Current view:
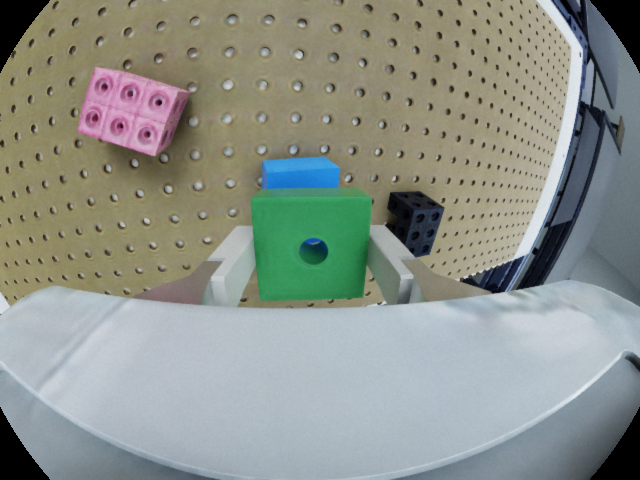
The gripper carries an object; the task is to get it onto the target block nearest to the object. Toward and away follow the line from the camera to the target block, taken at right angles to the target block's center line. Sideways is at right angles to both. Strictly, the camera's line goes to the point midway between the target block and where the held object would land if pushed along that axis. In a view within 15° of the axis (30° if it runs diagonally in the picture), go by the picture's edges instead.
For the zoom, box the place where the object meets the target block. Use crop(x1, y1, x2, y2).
crop(240, 120, 450, 330)
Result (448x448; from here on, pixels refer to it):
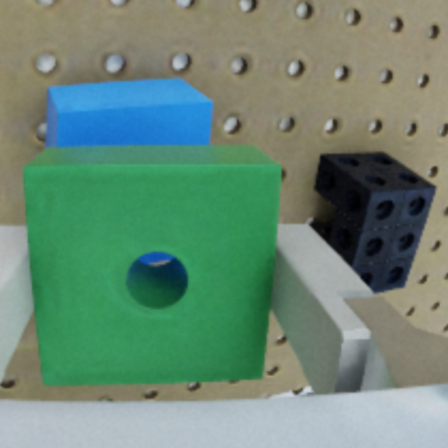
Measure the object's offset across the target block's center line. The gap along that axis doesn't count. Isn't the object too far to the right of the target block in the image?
No
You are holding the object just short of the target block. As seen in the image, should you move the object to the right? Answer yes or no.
Yes
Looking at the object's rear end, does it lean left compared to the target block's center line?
yes
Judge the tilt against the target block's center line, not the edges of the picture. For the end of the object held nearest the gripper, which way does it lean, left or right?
left
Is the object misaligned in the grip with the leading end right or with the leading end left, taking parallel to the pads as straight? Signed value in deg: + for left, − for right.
0
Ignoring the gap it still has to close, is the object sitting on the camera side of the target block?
No
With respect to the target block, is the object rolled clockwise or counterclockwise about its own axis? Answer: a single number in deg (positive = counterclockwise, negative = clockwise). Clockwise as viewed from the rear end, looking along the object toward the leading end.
0
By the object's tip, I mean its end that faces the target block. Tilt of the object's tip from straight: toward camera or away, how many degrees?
Away, 19°
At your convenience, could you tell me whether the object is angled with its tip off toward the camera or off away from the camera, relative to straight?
Away
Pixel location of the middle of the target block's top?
(130, 194)
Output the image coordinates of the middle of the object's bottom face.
(151, 244)
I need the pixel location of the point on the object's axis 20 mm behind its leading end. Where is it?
(152, 268)
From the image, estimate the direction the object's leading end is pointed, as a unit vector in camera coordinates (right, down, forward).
[-0.04, -0.34, 0.94]
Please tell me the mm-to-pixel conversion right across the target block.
3.0
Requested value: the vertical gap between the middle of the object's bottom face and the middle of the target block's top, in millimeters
25.5
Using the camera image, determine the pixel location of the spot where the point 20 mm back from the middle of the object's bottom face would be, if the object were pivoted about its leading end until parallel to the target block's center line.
(172, 281)
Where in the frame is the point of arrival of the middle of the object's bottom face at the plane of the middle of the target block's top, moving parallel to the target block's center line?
(130, 206)
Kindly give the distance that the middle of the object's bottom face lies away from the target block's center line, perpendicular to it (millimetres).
4.7
